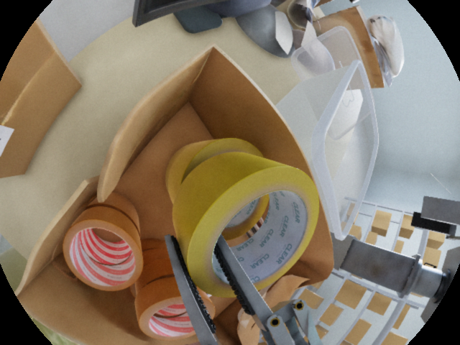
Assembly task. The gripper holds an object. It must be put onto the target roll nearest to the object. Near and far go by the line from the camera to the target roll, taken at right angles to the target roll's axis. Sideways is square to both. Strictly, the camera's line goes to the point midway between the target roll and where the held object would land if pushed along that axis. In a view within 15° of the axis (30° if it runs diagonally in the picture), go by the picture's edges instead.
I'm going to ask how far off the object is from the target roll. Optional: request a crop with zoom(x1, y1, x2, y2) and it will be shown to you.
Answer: zoom(120, 70, 370, 320)
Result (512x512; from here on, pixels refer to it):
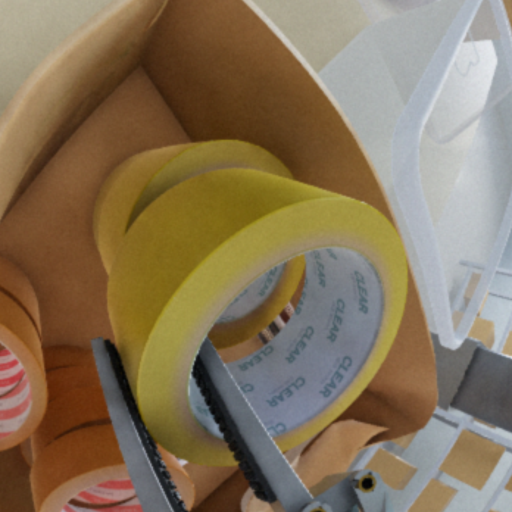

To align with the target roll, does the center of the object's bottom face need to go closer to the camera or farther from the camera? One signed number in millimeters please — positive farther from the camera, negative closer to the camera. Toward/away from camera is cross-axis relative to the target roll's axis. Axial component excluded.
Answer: 4.2

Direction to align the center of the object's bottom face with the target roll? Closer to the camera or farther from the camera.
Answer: farther

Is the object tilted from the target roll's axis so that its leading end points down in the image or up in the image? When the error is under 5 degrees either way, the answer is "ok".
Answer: up
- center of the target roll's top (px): (230, 251)
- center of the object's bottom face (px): (228, 288)
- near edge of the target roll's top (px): (135, 200)
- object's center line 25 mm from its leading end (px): (253, 313)
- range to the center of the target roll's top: 18.9 cm
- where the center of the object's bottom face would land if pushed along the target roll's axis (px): (210, 277)
